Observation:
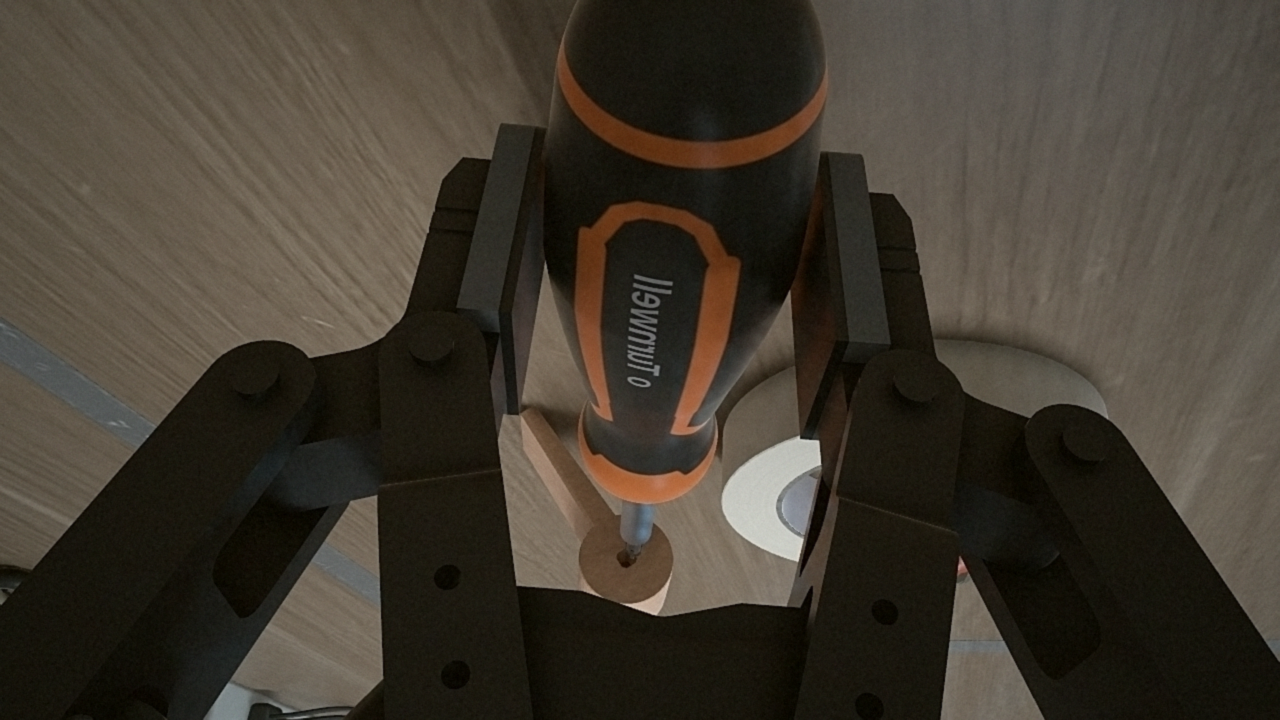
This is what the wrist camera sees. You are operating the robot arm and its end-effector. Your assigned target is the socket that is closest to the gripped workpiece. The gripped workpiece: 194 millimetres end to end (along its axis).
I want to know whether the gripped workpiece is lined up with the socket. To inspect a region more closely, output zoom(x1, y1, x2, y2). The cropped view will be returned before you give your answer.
zoom(580, 480, 690, 590)
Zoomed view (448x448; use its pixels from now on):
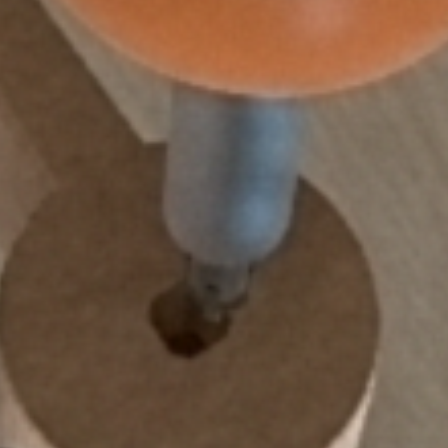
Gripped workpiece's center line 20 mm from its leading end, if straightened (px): x=232, y=198
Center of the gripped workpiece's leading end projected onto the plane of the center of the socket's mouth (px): x=209, y=342
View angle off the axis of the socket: 20.5 deg
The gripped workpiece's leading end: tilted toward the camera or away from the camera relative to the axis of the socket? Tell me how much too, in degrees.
1.1 deg away
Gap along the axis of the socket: 0.0068 m
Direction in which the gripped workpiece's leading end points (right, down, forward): [-0.05, 0.52, 0.86]
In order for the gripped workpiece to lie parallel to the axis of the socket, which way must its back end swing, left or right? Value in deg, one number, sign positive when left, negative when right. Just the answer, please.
-0.7
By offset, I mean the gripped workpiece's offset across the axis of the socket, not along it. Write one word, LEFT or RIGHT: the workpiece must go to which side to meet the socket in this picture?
LEFT
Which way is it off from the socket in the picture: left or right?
Right
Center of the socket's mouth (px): x=189, y=317
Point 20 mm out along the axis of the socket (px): x=205, y=211
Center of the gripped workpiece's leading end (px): x=214, y=308
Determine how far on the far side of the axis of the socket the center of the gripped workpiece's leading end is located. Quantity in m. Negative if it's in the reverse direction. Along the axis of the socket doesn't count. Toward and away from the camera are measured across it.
-0.0016
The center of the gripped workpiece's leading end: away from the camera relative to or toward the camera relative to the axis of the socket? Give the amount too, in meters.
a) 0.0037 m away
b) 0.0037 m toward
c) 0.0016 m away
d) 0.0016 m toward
d
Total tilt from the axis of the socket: 1.2 deg
